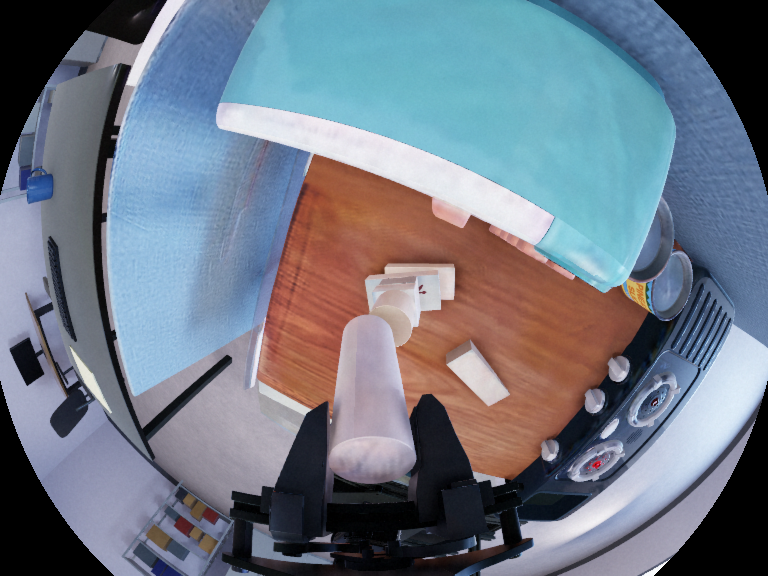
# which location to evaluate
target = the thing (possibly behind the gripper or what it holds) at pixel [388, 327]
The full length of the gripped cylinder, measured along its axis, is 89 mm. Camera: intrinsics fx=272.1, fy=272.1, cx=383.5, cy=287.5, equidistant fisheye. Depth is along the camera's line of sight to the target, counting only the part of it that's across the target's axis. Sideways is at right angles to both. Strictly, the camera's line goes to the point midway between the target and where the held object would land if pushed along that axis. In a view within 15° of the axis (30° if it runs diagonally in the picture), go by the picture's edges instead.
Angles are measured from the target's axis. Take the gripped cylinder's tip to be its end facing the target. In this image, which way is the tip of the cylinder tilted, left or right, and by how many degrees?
Left, 14 degrees

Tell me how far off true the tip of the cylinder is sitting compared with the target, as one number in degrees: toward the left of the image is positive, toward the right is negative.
14°

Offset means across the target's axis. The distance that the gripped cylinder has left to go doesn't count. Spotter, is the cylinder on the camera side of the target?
No

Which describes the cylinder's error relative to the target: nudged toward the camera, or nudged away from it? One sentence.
It's nudged away from the camera.

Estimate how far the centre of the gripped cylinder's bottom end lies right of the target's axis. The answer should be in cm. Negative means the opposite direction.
-0.91

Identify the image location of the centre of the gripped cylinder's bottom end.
(367, 336)

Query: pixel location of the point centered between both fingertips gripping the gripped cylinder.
(369, 408)

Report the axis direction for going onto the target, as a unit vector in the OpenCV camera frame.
[0.18, -0.32, 0.93]

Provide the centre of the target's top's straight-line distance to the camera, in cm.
16.8 cm

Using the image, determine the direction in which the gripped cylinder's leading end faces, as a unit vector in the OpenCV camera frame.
[-0.07, -0.33, 0.94]

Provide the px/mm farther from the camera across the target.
1.4

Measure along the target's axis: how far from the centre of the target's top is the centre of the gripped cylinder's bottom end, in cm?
0.90 cm

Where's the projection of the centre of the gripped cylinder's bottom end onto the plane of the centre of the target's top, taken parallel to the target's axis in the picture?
(371, 329)
